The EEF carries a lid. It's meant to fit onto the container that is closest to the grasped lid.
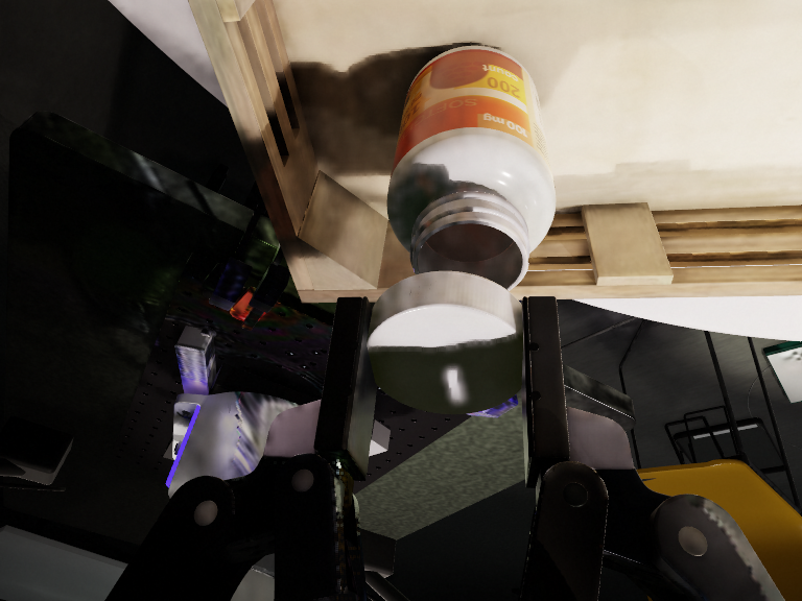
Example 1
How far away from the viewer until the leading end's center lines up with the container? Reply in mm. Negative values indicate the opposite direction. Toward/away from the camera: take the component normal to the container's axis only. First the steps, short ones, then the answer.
Leading end at [448, 331], container at [469, 265]
Gap along the axis ≈ 34.3 mm
Pushed straight on, it lands at [452, 241]
Its miss has a component of 23.7 px toward the viewer
Scale that way ≈ 2.48 px/mm
Offset = 23.7 / 2.48 = 9.6 mm
Answer: 9.6

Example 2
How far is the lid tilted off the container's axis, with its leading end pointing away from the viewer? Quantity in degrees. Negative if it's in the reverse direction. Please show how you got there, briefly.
Leading end at [448, 331]
10 mm back along its center line: [446, 361]
If it were straight, that would be at [447, 363]
The difference has a component of 2.0 px toward the viewer
At about 2.5 px/mm, that's 2.0 / 2.5 = 0.8 mm
Its back end leans asin(0.8 / 10) = 5° that way, so its leading end points away from the viewer
Answer: 5
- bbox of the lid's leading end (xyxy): [369, 270, 530, 382]
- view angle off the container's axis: 44°
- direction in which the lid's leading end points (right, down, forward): [0.11, -0.68, 0.73]
